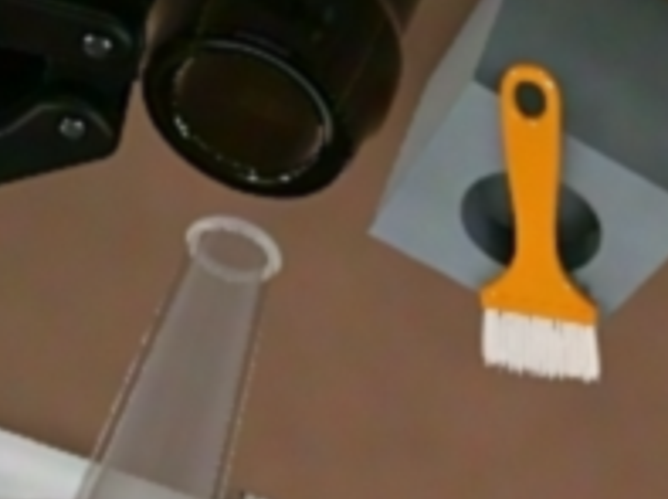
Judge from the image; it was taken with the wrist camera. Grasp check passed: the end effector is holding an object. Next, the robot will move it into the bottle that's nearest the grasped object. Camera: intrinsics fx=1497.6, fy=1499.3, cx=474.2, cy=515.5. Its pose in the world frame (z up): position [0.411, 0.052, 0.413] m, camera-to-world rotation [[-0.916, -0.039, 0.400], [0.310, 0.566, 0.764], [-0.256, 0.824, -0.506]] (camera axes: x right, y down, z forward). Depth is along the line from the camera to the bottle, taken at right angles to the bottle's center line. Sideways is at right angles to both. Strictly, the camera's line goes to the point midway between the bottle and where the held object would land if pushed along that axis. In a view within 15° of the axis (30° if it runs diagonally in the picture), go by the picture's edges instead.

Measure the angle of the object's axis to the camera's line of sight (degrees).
54
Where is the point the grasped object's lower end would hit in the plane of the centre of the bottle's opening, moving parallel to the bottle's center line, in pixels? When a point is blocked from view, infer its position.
(266,178)
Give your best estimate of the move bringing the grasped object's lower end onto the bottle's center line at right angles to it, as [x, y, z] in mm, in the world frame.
[-1.6, -9.9, 0.0]
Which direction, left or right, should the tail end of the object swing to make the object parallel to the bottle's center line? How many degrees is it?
5° left
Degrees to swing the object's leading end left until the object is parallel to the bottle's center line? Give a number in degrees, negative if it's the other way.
-5
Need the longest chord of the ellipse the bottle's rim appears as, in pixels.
163
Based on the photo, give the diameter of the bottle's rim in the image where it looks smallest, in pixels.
104
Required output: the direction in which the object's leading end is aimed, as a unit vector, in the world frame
[0.05, -0.07, -1.00]
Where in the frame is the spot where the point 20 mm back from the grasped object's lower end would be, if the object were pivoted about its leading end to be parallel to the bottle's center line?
(180,365)
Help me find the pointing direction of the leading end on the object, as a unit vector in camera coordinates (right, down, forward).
[0.19, -0.86, 0.48]
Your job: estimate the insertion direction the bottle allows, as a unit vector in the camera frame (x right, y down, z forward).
[0.26, -0.82, 0.51]
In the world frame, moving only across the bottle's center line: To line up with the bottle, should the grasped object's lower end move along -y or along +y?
-y
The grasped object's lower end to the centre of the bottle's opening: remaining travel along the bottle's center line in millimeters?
12.2 mm
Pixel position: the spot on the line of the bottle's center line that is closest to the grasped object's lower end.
(211,188)
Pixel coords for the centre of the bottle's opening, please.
(244,119)
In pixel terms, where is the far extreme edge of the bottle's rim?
(224,165)
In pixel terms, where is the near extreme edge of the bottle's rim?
(267,69)
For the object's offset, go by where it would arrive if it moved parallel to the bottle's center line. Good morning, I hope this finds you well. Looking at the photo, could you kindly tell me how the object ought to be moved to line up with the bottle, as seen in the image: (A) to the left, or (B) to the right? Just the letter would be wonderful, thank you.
A
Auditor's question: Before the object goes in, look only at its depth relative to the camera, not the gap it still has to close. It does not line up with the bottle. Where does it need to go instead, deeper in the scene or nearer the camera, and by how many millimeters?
Nearer the camera, 8.4 mm
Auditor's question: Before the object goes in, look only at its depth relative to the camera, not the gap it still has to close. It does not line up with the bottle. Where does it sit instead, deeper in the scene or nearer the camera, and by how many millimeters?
Deeper in the scene, 8.4 mm
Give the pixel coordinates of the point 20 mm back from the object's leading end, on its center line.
(192,371)
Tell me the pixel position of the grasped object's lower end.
(235,245)
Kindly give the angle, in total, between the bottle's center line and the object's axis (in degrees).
5
